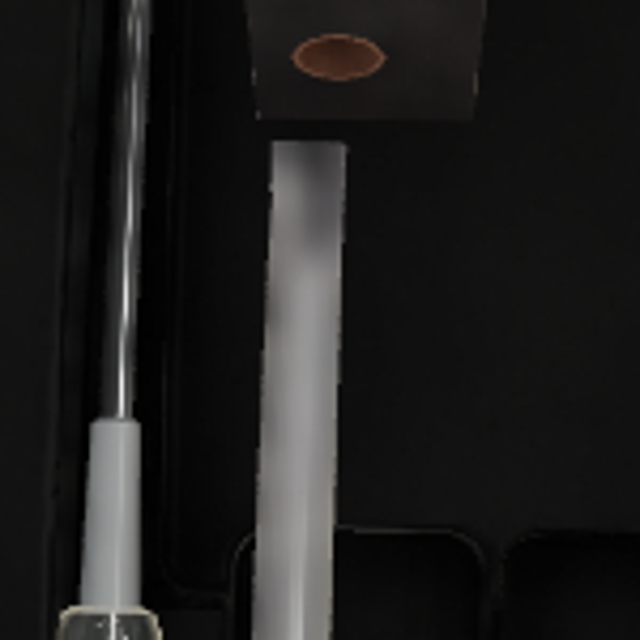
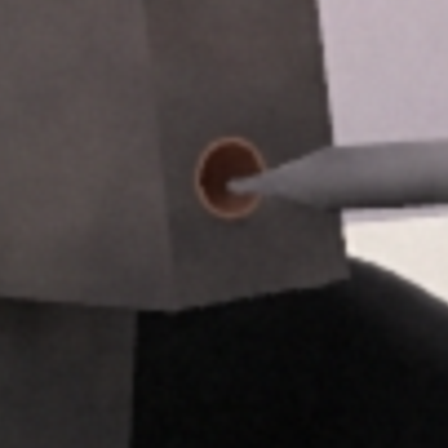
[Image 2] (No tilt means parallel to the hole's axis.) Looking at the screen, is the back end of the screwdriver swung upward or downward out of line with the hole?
upward
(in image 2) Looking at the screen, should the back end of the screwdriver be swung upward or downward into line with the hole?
downward
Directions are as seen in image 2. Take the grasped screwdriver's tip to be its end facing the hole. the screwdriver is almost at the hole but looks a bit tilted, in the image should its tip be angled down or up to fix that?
its tip should be angled up.
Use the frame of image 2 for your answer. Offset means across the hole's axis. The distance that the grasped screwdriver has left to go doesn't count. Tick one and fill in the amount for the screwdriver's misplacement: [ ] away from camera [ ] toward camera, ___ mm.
Toward camera, 1.9 mm
